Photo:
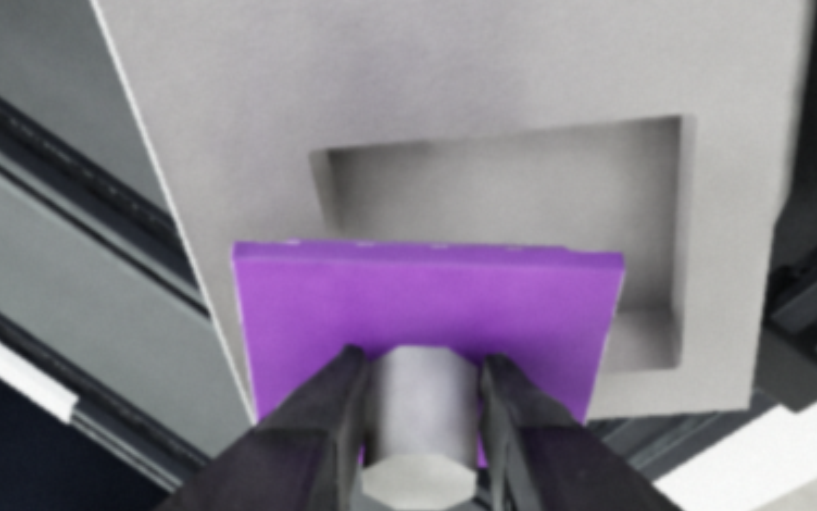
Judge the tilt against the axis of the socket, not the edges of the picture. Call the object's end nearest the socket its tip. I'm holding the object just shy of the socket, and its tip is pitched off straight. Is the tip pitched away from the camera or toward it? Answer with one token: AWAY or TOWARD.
TOWARD
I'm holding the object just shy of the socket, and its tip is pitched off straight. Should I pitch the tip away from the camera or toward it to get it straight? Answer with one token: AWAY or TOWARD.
AWAY
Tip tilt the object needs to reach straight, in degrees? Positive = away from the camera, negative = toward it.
+5°
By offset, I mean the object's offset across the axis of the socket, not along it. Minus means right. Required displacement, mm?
-14.0 mm
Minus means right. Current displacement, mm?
14.0 mm
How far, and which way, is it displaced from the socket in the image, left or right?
14.0 mm left
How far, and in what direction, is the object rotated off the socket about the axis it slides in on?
9 degrees clockwise
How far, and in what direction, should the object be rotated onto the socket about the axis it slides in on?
9 degrees counterclockwise
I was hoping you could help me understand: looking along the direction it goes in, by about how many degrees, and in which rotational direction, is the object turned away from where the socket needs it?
9° clockwise
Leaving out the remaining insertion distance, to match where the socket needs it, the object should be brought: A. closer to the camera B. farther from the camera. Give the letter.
B
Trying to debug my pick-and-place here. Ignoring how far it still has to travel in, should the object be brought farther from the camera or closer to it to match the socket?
Farther
